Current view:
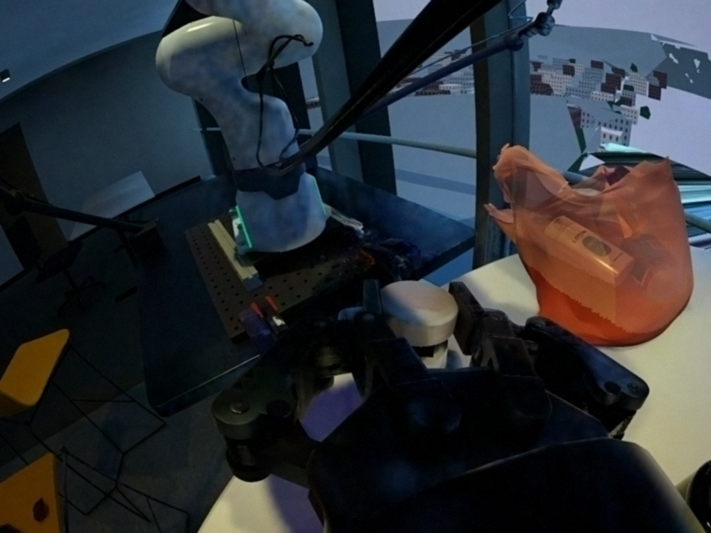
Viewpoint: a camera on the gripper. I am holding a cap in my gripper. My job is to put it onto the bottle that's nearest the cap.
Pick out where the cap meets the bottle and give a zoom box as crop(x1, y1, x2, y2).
crop(330, 250, 480, 400)
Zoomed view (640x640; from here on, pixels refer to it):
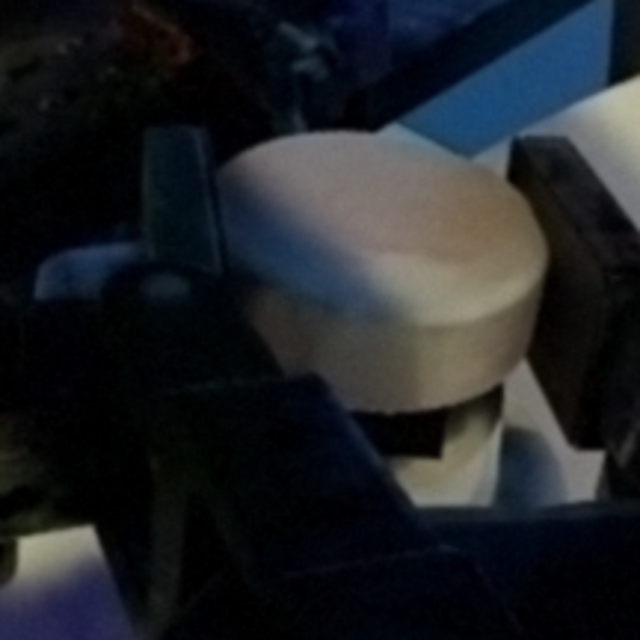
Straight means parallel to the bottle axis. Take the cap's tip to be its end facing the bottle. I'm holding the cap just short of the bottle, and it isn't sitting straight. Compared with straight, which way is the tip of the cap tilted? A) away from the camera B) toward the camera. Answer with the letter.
B
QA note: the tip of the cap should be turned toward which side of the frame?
Right
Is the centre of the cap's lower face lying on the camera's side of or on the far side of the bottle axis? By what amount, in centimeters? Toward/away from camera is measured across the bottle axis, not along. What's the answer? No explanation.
0.17 cm to the camera's side
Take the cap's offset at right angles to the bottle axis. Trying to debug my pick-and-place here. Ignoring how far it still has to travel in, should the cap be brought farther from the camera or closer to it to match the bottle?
Farther
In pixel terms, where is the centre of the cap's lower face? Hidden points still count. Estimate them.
[362, 304]
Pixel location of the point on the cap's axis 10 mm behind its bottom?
[374, 231]
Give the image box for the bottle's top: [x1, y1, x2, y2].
[225, 293, 502, 497]
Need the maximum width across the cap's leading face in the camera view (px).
343
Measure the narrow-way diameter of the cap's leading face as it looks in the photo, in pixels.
198
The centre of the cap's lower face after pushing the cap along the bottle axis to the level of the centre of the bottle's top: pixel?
[364, 398]
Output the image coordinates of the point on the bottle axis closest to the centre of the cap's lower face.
[363, 294]
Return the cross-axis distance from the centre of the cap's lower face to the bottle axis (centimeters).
0.17
